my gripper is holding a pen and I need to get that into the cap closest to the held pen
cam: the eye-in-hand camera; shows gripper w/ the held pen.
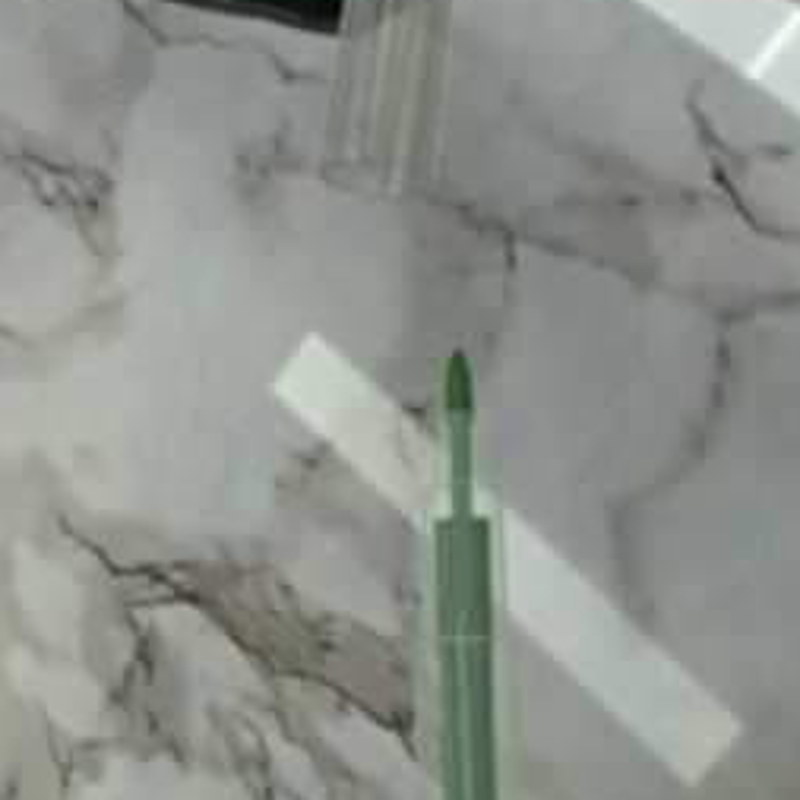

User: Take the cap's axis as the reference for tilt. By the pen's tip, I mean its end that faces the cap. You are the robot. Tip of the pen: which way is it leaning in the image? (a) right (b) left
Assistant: b
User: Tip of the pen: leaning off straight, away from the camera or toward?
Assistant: Toward
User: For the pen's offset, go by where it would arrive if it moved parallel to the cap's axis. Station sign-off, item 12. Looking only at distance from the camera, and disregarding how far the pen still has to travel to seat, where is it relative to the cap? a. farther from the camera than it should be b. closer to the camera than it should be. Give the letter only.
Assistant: a
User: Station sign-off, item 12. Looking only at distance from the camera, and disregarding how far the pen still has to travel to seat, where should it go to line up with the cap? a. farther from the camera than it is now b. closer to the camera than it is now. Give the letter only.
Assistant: b
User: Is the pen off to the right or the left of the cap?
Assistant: It's off to the right.
